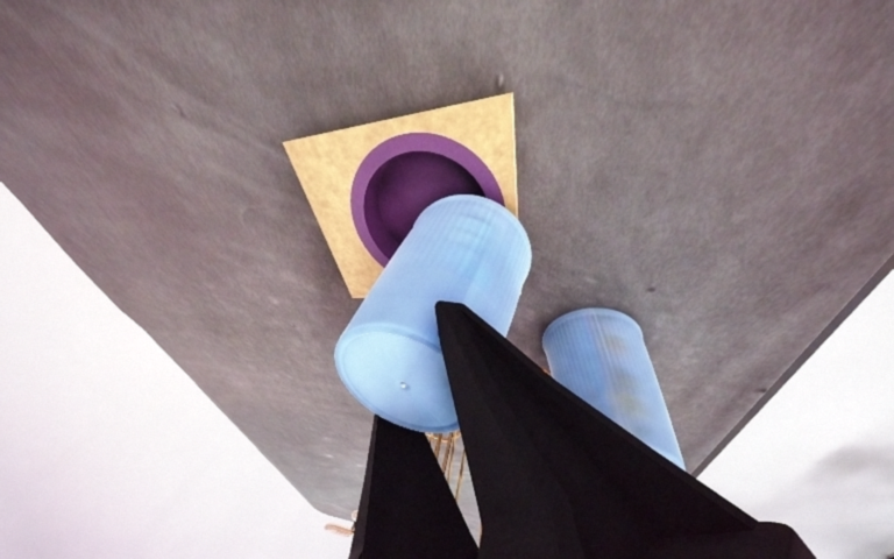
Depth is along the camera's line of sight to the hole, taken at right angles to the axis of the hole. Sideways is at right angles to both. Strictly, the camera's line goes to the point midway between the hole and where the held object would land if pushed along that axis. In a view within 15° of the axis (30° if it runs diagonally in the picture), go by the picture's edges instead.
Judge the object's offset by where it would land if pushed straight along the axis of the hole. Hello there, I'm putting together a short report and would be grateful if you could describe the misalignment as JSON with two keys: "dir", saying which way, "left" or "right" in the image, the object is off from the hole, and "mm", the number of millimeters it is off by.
{"dir": "right", "mm": 35.6}
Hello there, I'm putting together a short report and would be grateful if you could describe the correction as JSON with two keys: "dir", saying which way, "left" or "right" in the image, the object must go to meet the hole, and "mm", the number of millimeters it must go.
{"dir": "left", "mm": 35.6}
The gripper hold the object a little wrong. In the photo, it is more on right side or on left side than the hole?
Right side
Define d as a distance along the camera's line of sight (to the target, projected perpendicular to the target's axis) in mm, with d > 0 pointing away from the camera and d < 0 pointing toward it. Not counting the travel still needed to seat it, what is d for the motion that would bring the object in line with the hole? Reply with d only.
-7.2
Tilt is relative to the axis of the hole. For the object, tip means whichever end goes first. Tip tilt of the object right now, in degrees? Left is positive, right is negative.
-5°
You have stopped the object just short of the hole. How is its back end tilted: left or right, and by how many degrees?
Left, 5°
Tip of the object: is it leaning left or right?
Right.
